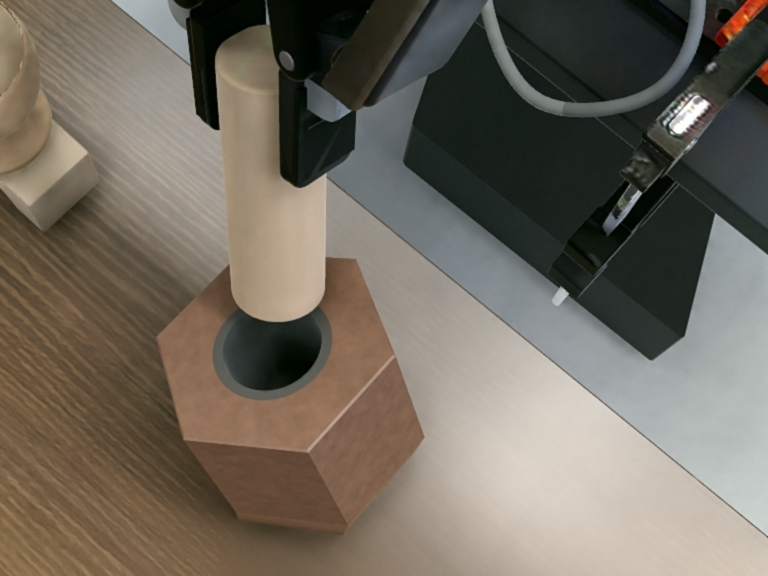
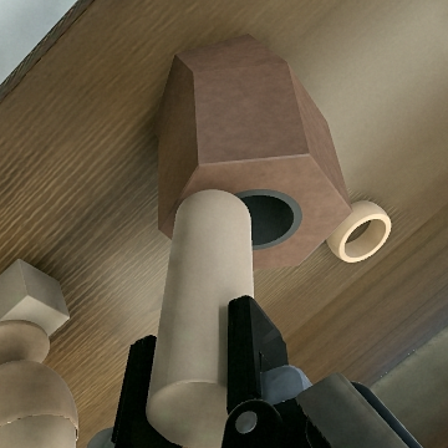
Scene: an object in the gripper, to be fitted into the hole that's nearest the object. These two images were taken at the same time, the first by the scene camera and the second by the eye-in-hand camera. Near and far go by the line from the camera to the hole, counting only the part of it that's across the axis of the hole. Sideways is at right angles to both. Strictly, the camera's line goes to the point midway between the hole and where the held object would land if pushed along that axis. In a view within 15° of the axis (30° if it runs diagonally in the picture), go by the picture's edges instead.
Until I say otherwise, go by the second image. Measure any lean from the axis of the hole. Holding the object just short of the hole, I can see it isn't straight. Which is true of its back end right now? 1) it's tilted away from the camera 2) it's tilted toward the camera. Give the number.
2
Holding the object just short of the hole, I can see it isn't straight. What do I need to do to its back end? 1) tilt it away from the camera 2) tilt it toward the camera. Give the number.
1
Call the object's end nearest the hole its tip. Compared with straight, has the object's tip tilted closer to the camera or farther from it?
Farther from the camera.
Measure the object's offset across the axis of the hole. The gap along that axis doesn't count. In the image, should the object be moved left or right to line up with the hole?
Right
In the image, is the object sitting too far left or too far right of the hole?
Left
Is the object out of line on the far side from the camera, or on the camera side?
On the camera side, 8 mm.
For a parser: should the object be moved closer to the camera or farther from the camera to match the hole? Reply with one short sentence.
It should be moved farther from the camera.
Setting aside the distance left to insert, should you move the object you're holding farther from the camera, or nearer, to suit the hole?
Farther
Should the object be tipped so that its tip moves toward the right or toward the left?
Its tip should move toward the left.
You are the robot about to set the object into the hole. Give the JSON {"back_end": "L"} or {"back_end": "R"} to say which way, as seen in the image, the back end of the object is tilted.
{"back_end": "L"}
